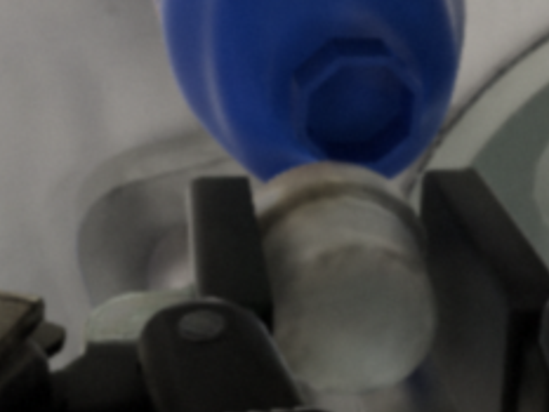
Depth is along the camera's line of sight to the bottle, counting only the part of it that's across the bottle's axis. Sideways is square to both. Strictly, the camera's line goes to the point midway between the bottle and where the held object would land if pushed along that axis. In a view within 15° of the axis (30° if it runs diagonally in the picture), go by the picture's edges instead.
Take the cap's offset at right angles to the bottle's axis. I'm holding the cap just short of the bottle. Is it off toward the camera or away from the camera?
It's off away from the camera.

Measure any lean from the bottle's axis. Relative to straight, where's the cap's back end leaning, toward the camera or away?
It's leaning toward the camera.

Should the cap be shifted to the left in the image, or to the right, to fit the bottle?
It should be shifted to the right.

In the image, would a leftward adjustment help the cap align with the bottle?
No

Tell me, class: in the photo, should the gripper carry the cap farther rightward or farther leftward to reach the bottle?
It should carry it farther rightward.
